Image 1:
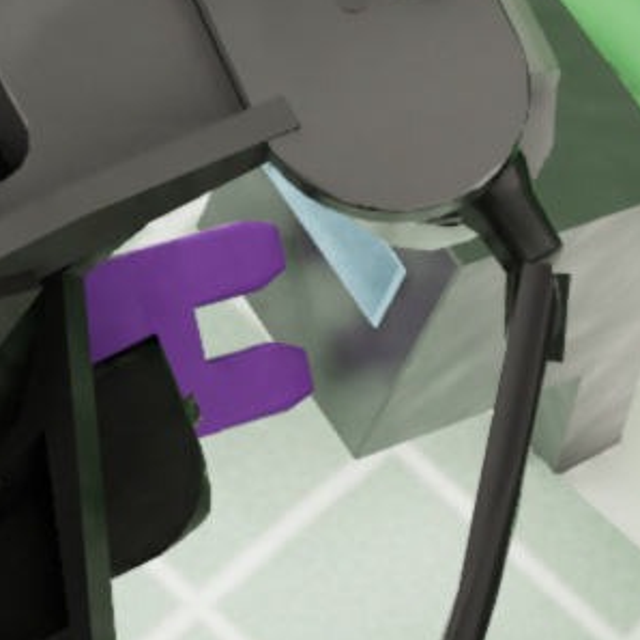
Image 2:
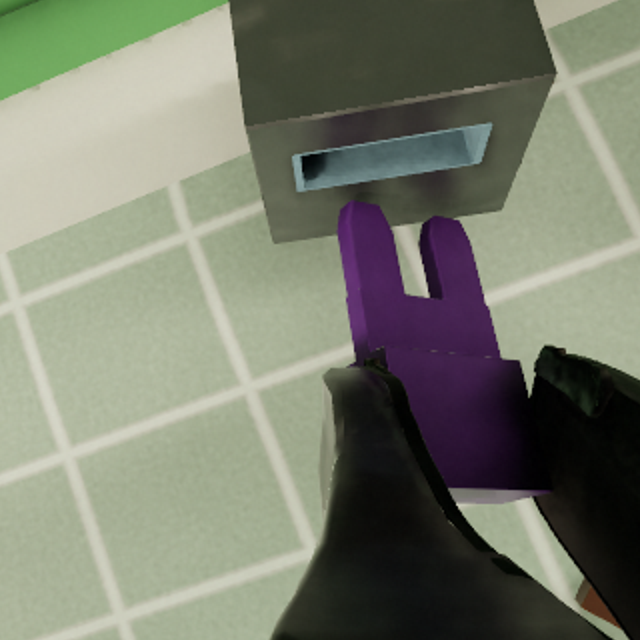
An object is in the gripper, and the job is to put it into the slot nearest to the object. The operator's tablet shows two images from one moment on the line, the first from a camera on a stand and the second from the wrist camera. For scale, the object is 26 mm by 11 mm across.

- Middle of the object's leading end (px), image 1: [290, 308]
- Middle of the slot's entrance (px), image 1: [332, 216]
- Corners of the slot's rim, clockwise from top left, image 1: [292, 113], [400, 266], [371, 319], [266, 168]
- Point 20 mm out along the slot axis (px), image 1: [208, 257]
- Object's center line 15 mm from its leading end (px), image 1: [201, 333]
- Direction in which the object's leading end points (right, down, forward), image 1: [0.76, -0.23, 0.61]
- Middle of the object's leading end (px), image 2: [400, 213]
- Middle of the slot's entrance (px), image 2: [388, 159]
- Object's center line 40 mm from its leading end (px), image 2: [448, 447]
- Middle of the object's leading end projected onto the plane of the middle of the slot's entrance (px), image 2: [398, 202]
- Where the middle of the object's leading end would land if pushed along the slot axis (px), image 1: [303, 304]
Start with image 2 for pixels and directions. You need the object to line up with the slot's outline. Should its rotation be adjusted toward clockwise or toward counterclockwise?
It should be adjusted toward counterclockwise.
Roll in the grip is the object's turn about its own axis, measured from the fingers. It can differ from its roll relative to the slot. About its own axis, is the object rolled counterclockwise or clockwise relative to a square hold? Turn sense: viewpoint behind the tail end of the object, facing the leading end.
Clockwise
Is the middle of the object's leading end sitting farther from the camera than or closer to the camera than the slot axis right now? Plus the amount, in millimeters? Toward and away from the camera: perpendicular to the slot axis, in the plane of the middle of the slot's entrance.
Farther, 16.7 mm
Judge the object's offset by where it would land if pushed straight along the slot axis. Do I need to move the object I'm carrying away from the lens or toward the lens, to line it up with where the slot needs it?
I need to move it toward the lens.
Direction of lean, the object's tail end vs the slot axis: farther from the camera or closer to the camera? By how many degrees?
Closer, 3.9 degrees
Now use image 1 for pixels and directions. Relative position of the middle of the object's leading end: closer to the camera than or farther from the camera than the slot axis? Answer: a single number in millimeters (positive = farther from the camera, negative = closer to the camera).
13.5
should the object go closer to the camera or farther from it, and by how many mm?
closer to the camera, 13.5 mm
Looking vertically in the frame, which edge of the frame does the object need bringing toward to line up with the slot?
The top edge
